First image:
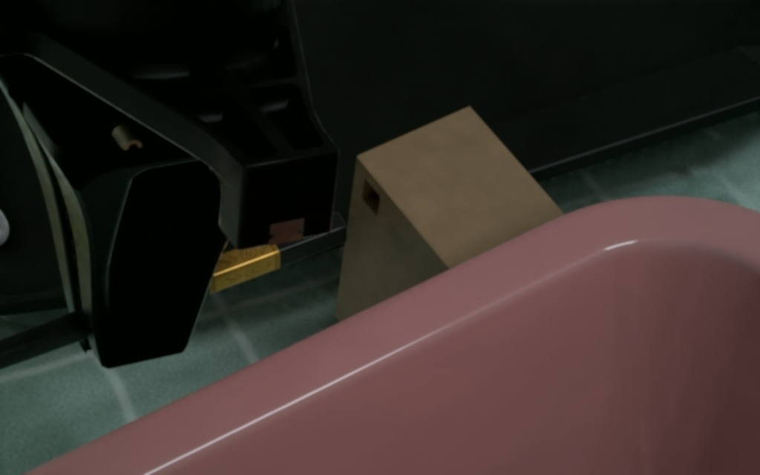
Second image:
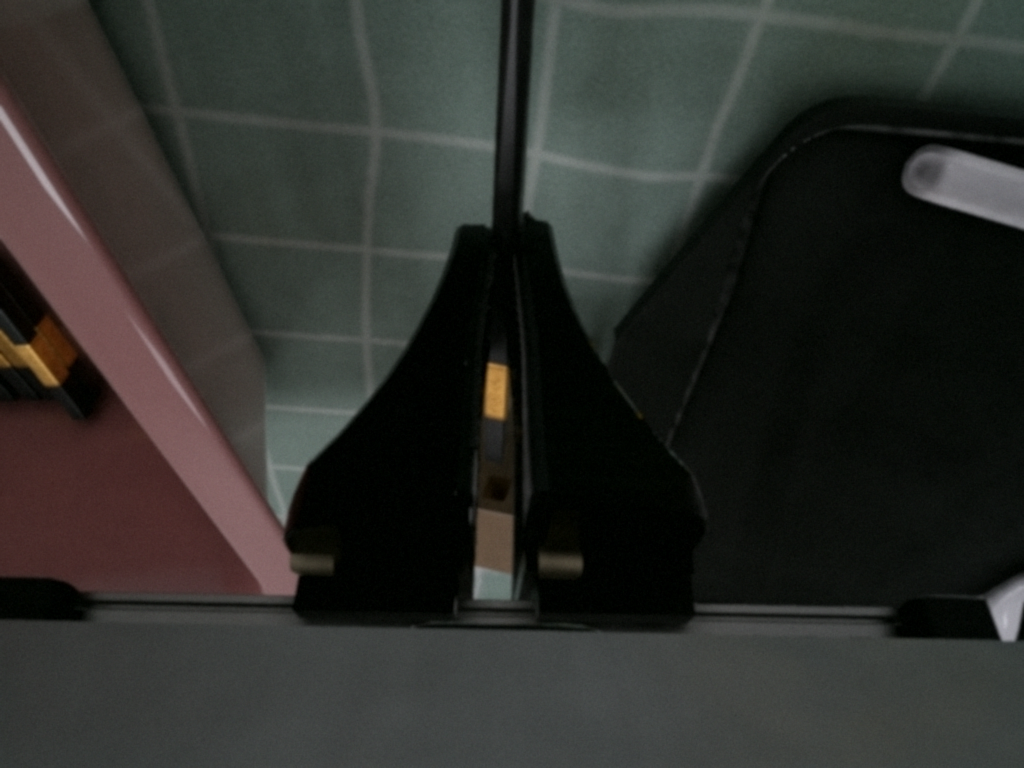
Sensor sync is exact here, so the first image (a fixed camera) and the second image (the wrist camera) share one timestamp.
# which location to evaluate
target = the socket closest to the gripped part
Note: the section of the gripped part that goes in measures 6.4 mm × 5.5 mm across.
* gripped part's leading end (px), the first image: [343, 226]
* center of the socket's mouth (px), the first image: [370, 197]
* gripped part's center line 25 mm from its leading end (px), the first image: [247, 262]
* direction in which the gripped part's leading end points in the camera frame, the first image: [0.89, -0.34, 0.31]
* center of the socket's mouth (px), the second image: [496, 488]
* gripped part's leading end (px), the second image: [495, 454]
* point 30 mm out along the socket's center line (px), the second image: [484, 416]
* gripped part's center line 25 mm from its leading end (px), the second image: [499, 389]
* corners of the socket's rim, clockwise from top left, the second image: [488, 474], [512, 479], [504, 502], [480, 497]
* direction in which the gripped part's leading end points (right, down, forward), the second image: [-0.05, 0.70, 0.71]
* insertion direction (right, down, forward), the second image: [0.08, 0.68, 0.73]
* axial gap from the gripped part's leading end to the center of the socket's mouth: 8.0 mm
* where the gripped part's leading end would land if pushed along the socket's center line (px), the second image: [498, 472]
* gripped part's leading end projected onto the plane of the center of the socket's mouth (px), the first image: [371, 213]
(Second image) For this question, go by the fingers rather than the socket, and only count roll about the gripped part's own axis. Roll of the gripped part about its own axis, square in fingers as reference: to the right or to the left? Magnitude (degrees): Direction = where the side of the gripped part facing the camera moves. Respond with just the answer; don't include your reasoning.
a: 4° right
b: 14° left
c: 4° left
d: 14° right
b
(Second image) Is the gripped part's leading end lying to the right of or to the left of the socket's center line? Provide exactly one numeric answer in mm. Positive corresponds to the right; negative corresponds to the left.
+1.2
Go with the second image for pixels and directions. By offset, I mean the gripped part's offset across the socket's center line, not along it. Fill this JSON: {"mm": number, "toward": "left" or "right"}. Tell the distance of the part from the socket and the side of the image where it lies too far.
{"mm": 1.2, "toward": "right"}
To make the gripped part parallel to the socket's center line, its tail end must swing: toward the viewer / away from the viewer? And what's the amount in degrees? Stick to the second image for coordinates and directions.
0°
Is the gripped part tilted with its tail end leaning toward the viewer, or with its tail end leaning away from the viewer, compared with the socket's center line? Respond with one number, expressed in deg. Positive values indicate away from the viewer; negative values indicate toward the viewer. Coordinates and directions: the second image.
0
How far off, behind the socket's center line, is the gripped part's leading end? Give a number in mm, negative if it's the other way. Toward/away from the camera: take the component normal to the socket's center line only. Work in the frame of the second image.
+5.1
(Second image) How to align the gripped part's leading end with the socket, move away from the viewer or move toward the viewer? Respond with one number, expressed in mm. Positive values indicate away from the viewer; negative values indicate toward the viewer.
-5.1
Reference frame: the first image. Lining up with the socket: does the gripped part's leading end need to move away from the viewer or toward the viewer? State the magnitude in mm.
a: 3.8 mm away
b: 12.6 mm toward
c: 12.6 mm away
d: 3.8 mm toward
d
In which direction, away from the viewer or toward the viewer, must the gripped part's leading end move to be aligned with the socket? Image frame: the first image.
toward
